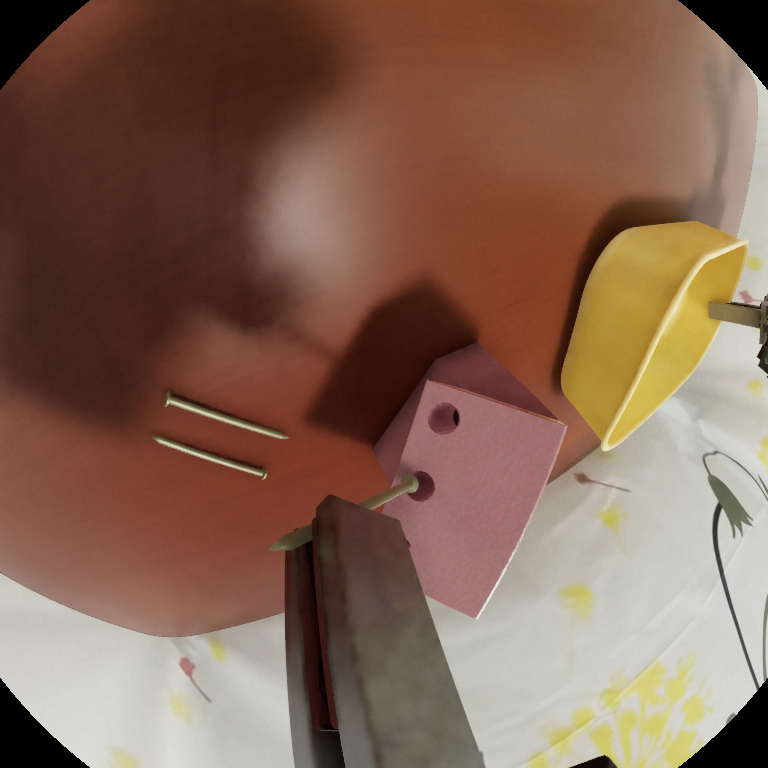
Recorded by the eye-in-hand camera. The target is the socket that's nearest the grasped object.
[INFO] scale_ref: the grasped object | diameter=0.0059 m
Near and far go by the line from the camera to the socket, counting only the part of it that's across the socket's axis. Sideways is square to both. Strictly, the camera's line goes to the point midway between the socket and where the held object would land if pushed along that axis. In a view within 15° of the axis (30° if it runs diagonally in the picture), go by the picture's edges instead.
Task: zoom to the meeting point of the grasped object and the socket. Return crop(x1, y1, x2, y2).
crop(360, 440, 460, 540)
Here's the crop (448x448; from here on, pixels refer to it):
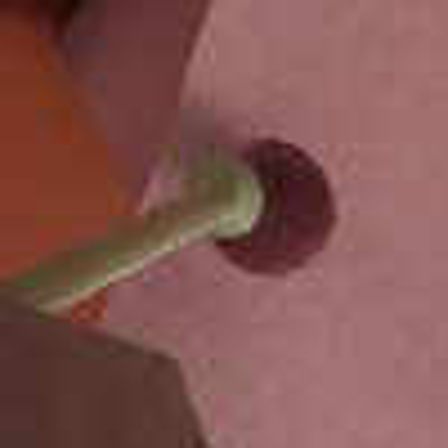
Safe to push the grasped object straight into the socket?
No. Move the grasped object 2.2 mm down in the image and 2.0 mm towards the camera. Then slide it straight in.
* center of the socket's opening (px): (266,207)
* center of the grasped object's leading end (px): (225,194)
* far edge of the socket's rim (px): (208,236)
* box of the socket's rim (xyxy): [201, 138, 334, 275]
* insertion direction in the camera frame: [0.46, 0.08, 0.88]
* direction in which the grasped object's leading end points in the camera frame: [0.46, 0.06, 0.88]
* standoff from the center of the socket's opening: 0.8 mm
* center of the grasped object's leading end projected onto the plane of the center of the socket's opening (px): (229,192)
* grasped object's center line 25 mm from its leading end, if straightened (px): (49,276)
